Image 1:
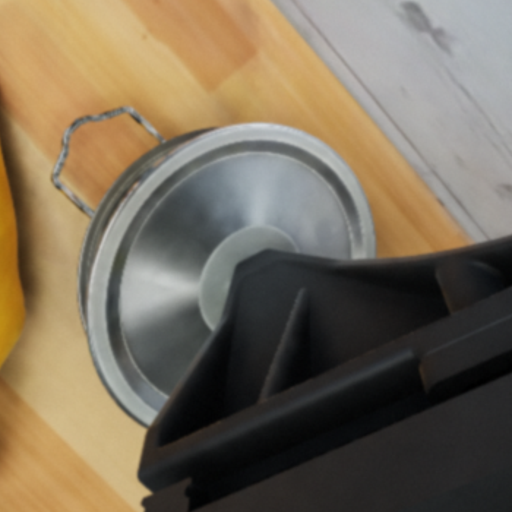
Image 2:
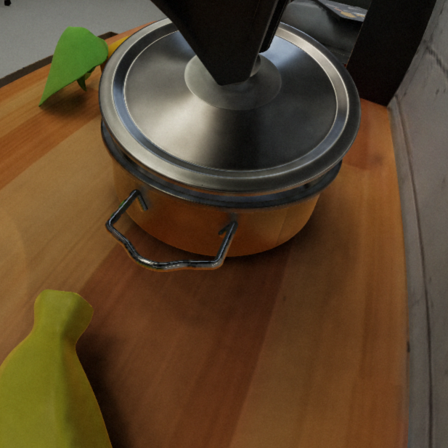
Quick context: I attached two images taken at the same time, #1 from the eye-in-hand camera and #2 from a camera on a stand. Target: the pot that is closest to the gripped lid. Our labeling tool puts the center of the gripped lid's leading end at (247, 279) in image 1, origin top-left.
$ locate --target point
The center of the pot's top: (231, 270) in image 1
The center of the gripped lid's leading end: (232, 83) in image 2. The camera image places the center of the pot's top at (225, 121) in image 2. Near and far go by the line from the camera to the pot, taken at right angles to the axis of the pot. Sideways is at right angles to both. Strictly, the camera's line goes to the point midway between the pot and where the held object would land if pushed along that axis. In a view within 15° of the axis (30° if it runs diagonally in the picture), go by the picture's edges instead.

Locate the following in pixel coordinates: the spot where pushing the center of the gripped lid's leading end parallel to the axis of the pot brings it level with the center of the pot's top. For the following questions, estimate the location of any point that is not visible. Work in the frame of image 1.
(235, 272)

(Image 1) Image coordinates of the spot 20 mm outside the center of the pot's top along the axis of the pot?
(245, 278)

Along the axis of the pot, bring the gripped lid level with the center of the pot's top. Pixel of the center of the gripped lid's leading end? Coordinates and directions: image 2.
(225, 123)

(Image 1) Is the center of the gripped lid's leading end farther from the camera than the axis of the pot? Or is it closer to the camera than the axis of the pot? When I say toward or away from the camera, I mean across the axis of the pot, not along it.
farther

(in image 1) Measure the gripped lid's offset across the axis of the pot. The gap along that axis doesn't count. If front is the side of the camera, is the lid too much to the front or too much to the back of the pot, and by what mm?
Too much to the back, 1.6 mm.

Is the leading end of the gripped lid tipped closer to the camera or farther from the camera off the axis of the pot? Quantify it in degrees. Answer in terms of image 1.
closer, 17 deg

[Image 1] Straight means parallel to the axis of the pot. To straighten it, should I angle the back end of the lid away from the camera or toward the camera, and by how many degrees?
Toward the camera, 17 degrees

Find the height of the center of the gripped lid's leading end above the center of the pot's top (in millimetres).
17.6 mm

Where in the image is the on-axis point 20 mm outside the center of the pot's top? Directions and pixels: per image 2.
(233, 75)

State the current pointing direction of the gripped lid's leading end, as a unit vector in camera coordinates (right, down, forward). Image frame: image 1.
[-0.53, -0.07, 0.85]

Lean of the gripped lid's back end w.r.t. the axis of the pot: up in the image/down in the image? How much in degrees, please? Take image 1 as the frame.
down, 2 deg

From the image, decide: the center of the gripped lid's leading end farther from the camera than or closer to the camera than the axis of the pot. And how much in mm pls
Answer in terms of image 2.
closer, 1.6 mm
